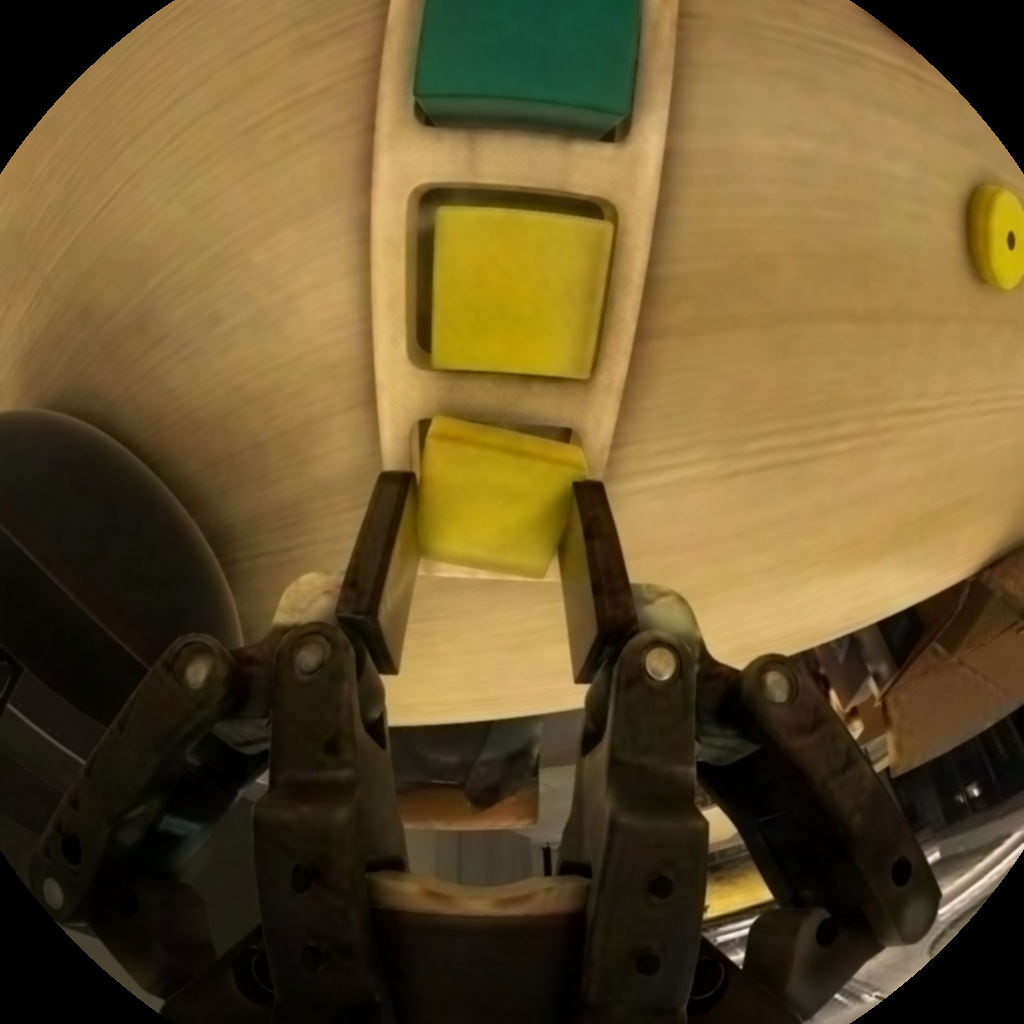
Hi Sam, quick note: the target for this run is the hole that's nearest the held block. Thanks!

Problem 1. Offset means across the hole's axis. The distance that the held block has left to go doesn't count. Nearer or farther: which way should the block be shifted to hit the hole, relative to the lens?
Farther

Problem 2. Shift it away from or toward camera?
Away

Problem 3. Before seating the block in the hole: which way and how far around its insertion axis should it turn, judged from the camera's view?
counterclockwise 9°

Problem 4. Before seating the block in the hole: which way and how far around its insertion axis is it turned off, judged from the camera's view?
clockwise 9°

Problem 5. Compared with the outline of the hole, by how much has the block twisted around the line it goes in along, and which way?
Clockwise, 9°.

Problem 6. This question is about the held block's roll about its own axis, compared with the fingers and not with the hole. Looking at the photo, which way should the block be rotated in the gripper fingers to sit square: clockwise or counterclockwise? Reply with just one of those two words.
counterclockwise

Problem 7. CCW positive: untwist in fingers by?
+11°
